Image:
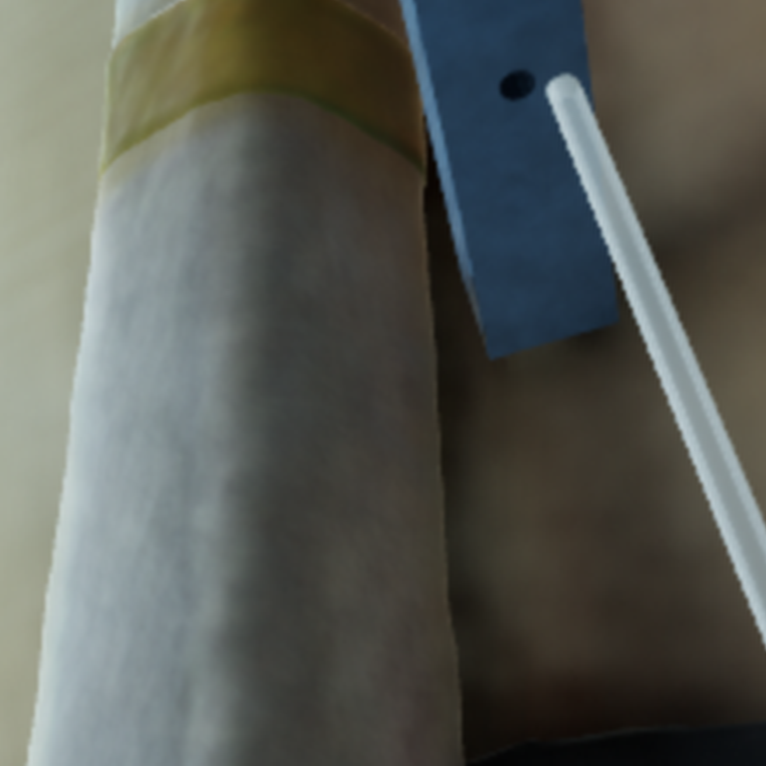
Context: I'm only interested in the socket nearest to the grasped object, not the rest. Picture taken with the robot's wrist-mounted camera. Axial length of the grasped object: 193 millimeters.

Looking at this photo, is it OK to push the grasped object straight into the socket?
No. Move the grasped object 7.3 mm left and 3.7 mm toward the camera. Then push it straight in.
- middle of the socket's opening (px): (517, 85)
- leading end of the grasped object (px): (563, 87)
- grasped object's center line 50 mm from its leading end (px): (648, 295)
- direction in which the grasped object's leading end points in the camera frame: [-0.28, -0.71, 0.65]
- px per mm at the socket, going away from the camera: 4.2
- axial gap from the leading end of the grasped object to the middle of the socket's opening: 1.2 mm
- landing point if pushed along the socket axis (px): (561, 83)
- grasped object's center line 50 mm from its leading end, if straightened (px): (653, 290)
